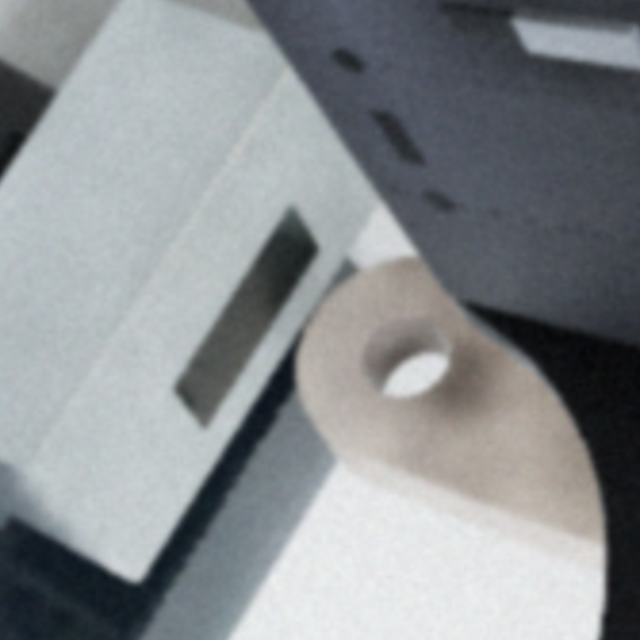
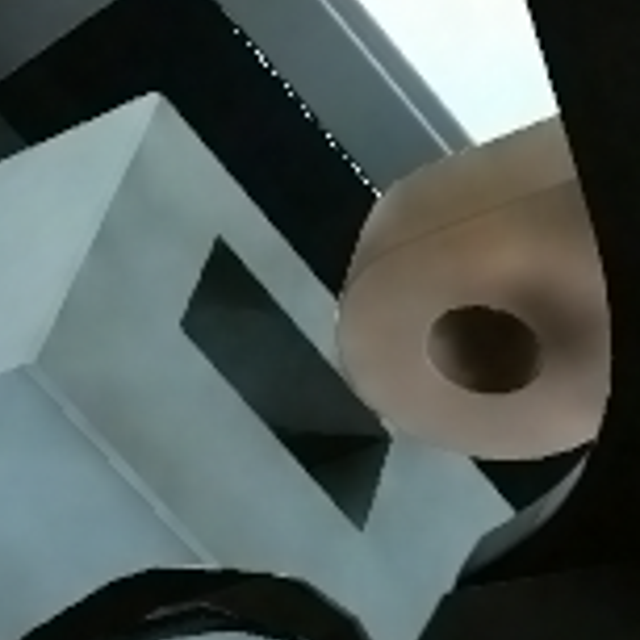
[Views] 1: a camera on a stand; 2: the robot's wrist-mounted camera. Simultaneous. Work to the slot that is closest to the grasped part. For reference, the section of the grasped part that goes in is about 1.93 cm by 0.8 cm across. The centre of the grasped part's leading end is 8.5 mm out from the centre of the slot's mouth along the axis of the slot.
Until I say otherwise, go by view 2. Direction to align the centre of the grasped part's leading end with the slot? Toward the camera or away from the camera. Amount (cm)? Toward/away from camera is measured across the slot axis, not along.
away, 0.2 cm

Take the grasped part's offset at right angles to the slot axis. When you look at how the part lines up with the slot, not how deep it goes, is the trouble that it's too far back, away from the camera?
No
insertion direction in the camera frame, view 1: [-0.72, -0.38, 0.58]
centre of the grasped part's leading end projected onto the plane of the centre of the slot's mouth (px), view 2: (275,398)
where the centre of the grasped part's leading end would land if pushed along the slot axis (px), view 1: (245,300)
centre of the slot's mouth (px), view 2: (290,384)
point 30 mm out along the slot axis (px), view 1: (539,445)
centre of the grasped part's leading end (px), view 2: (376,358)
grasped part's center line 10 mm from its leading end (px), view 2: (500,306)
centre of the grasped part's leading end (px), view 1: (322,334)
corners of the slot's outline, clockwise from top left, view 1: (292,201), (320,249), (205,430), (172,389)
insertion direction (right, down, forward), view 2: [-0.83, 0.39, 0.40]
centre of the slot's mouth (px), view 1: (248,317)
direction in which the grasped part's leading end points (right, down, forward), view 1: [-0.73, -0.37, 0.57]

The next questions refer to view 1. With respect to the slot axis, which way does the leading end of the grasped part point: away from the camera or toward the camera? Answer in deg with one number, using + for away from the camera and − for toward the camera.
-1

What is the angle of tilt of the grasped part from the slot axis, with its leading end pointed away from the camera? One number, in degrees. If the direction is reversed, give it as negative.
-1
